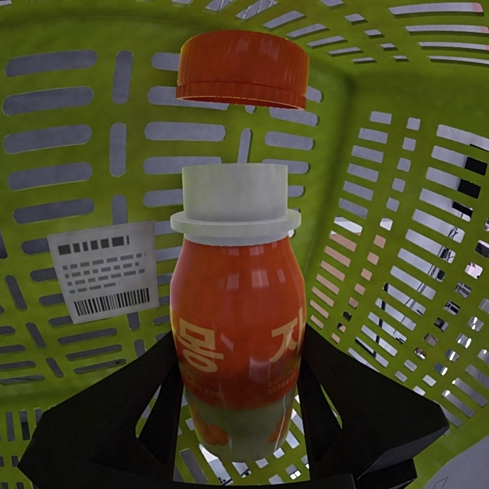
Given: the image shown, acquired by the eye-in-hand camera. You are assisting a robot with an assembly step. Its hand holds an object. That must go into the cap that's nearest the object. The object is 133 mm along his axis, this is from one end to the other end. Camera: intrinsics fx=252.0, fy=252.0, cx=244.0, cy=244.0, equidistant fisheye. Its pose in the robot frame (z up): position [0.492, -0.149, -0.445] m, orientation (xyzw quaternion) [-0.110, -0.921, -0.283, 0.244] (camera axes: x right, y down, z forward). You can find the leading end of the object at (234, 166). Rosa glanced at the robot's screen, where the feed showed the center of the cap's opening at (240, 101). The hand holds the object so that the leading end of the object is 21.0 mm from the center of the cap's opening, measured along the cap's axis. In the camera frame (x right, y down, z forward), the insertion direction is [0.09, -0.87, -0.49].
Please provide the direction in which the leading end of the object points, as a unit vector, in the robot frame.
[-0.21, -0.94, -0.27]
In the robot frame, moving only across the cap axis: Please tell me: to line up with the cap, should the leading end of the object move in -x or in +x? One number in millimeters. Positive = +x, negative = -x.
0.1
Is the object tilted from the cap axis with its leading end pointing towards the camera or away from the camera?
away
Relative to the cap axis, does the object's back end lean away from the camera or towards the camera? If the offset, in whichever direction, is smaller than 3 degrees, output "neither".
towards
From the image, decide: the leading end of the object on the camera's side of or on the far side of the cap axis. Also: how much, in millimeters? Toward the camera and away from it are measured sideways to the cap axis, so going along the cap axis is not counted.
Can't tell exactly from this view: probably between 16.0 mm to the camera's side and 10.0 mm to the far side. A closer look or another angle would help.
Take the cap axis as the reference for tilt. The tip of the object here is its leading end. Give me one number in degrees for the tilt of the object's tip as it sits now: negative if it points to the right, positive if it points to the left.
+6°
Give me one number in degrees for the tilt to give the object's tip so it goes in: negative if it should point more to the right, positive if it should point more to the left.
-6°
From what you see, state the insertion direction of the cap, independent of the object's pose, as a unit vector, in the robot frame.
[-0.19, -0.98, -0.01]
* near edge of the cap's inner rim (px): (240, 98)
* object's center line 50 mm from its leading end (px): (237, 305)
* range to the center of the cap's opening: 8.1 cm
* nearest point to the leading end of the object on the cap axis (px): (234, 166)
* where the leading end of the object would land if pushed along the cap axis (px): (240, 102)
